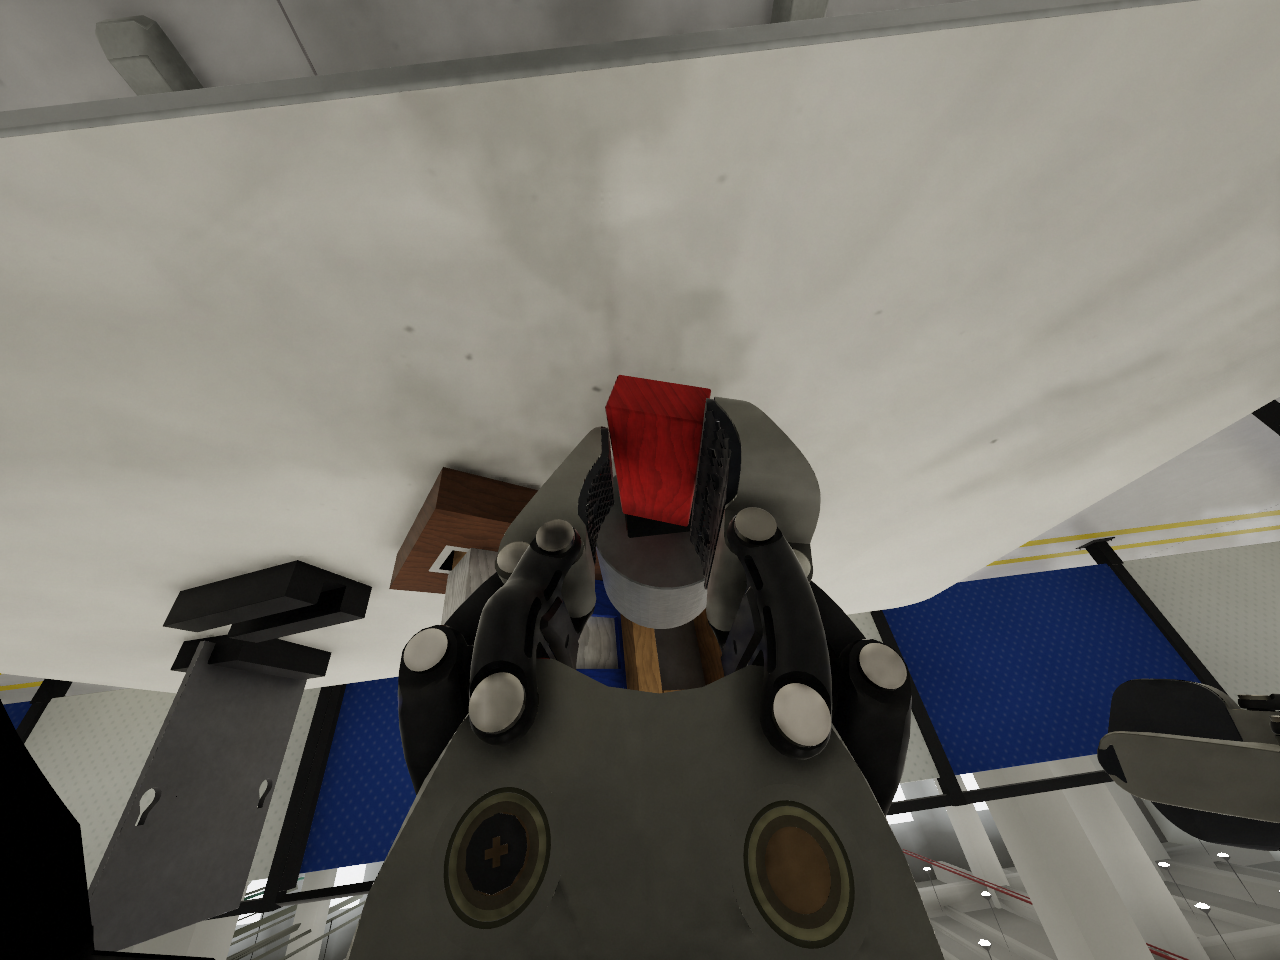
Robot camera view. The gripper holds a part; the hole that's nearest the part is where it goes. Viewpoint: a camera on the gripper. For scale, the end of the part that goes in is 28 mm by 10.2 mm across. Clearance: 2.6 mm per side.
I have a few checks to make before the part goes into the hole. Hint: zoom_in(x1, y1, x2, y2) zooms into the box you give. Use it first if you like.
zoom_in(550, 350, 800, 600)
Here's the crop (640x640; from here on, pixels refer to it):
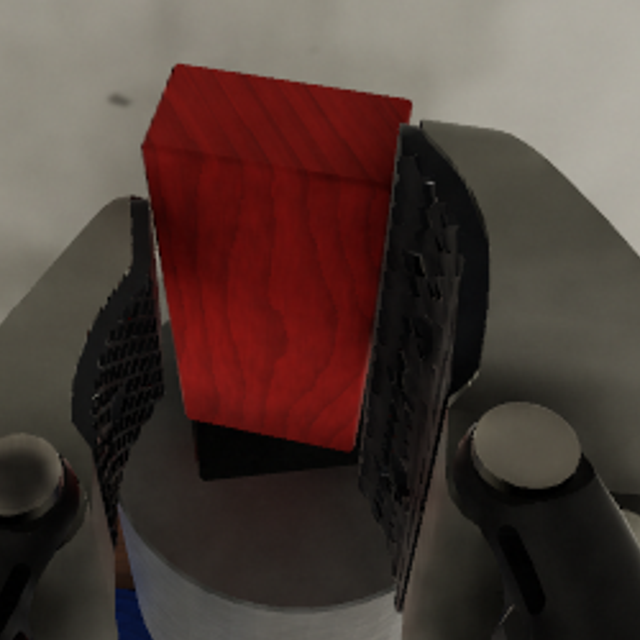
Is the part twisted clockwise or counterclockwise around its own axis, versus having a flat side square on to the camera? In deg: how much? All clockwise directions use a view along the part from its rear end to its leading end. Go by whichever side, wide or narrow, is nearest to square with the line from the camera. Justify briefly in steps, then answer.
Across its leading end, its midline runs from [188, 406] to [355, 441]
Square to the camera, that would run from [185, 421] to [356, 426]
So it's rolled about 11° clockwise
=> 11 degrees clockwise
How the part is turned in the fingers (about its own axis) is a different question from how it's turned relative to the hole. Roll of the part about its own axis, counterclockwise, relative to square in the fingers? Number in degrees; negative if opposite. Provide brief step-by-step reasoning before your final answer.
Across its leading end, its midline runs from [188, 406] to [355, 441]
Square in the fingers, that would run from [185, 421] to [356, 425]
So it's rolled about 12° clockwise
=> -12
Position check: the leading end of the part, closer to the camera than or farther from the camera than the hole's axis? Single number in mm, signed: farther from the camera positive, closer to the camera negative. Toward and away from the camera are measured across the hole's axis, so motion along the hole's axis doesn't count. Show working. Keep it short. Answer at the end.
Leading end at [270, 423], hole at [293, 428]
Gap along the axis ≈ 2.0 mm
Pushed straight in, it lands at [270, 429]
Its miss has a component of 3.1 px closer to the camera
Scale that way ≈ 5.34 px/mm
Offset = 3.1 / 5.34 = 0.6 mm
=> -0.6
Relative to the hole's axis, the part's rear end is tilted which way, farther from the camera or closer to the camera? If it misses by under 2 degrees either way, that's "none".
none
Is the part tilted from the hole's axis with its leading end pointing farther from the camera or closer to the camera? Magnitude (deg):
1 degree closer
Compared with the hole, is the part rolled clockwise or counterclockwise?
Clockwise
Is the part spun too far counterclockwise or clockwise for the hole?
Clockwise
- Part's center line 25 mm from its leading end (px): [273, 338]
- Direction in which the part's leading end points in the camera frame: [0.02, 0.56, 0.83]
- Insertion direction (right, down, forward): [0.00, 0.55, 0.83]
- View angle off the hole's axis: 29 degrees
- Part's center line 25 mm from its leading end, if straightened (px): [276, 340]
